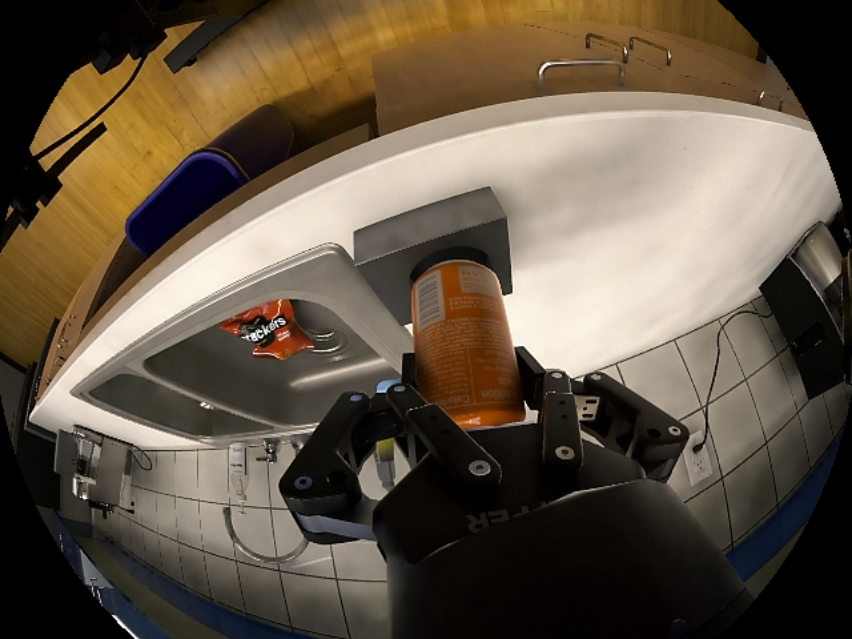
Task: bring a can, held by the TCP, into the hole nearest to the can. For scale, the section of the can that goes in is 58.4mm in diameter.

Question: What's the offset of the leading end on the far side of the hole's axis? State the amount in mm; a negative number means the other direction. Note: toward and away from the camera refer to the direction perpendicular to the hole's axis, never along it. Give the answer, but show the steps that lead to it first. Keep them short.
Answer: Leading end at [454, 283], hole at [452, 277]
Gap along the axis ≈ 5.4 mm
Pushed straight in, it lands at [452, 276]
Its miss has a component of 0.2 px to the near side
Scale that way ≈ 0.9 px/mm
Offset = 0.2 / 0.9 = 0.2 mm
Answer: -0.2
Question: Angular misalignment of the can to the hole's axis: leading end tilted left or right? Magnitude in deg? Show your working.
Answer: Leading end at [454, 283]
50 mm back along its center line: [463, 351]
If it were straight, that would be at [472, 349]
The difference has a component of 9.6 px left
At about 1.71 px/mm, that's 9.6 / 1.71 = 5.6 mm
Its rear end leans asin(5.6 / 50) = 6° that way, so its leading end points right
Answer: Right, 6°
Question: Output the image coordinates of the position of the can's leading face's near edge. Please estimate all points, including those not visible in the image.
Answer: [447, 259]
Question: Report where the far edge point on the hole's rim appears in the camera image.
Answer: [458, 300]
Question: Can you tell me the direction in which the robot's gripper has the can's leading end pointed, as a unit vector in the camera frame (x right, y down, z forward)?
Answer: [-0.06, -0.86, 0.51]
